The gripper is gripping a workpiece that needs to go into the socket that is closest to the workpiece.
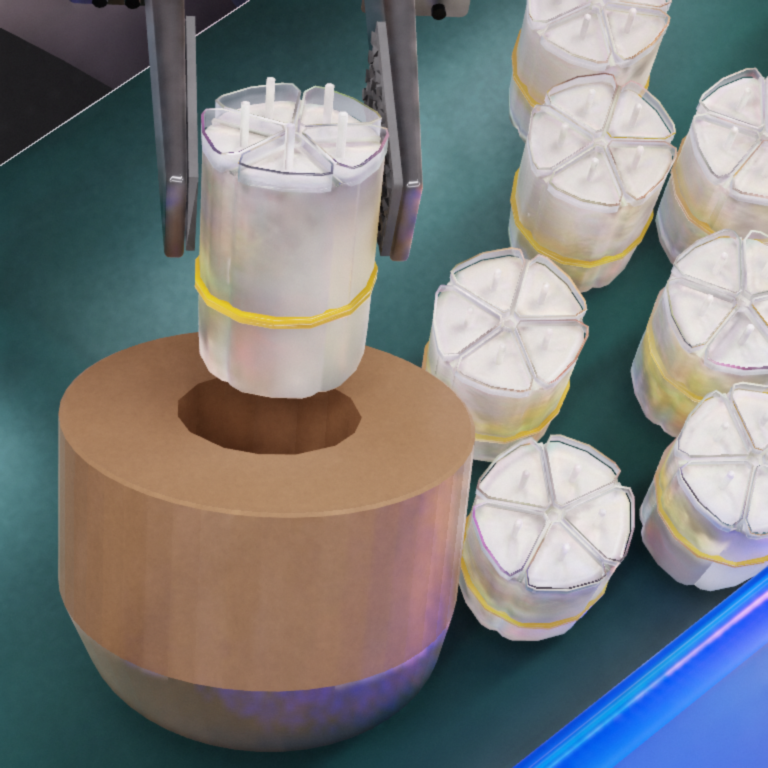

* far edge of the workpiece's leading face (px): (283, 306)
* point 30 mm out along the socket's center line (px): (276, 294)
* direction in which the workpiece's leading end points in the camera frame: [-0.09, 0.80, 0.59]
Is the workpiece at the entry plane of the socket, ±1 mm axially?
no
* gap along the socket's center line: 15.4 mm
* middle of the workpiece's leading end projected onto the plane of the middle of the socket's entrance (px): (276, 412)
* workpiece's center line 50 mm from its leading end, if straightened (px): (293, 146)
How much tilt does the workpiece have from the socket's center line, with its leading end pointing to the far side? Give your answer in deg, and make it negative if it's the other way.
11.2
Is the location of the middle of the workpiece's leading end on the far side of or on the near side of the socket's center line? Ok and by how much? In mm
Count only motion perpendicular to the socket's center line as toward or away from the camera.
near side, 0.1 mm
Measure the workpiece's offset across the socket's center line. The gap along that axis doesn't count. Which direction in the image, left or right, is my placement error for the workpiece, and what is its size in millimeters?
Right, 1.7 mm
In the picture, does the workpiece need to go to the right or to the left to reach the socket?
It needs to go to the left.
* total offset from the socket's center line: 1.7 mm
